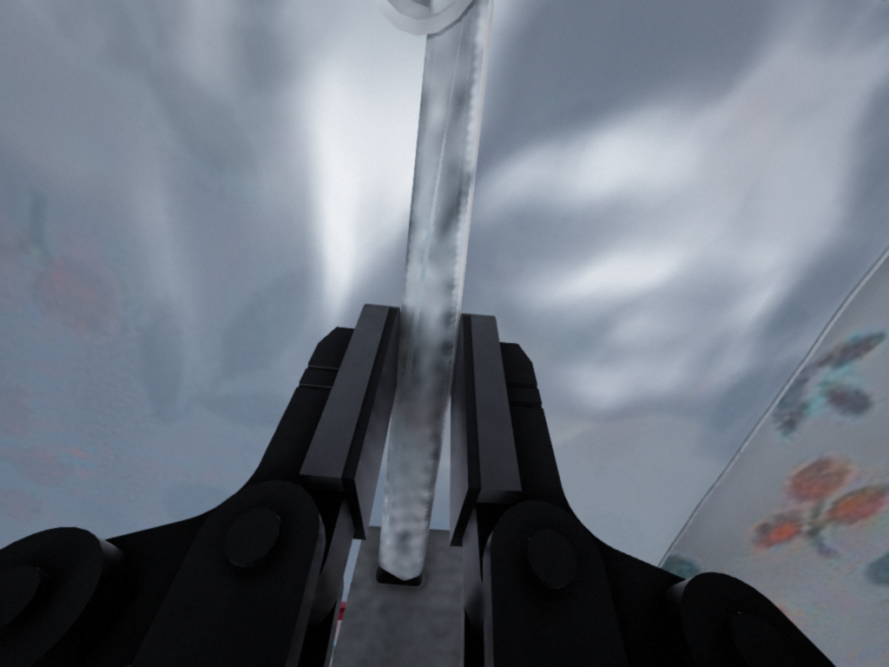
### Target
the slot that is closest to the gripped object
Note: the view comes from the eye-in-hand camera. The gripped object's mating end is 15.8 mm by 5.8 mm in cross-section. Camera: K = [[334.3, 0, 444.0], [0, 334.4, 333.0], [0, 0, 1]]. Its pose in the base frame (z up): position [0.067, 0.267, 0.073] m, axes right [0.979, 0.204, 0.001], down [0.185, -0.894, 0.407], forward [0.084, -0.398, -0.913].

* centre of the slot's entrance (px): (399, 574)
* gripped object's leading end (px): (400, 572)
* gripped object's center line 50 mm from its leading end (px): (411, 477)
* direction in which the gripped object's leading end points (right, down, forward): [-0.12, 0.88, 0.47]
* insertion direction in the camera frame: [-0.13, 0.91, 0.40]
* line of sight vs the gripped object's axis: 26 deg
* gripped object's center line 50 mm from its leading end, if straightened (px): (413, 467)
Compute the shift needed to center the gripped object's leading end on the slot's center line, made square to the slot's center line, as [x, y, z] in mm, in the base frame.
[-0.4, 0.0, 0.0]
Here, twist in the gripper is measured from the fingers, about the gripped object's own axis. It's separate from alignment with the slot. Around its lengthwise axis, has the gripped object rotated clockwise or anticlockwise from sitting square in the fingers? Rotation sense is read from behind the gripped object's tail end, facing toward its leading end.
clockwise
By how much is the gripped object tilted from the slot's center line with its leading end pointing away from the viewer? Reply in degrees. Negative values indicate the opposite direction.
4
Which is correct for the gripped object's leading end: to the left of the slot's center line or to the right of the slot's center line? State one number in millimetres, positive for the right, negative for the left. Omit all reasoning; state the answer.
0.4
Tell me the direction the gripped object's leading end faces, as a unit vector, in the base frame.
[0.08, -0.99, -0.07]
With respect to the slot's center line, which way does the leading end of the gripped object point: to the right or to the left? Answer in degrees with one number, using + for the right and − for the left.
0
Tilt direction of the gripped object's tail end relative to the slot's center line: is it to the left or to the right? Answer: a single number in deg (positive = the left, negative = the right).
0
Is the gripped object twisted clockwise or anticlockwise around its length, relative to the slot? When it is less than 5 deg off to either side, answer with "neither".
clockwise
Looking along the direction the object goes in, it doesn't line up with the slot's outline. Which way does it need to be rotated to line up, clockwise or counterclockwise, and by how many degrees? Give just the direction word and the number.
counterclockwise 15
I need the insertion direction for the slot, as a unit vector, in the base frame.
[0.08, -1.00, 0.00]
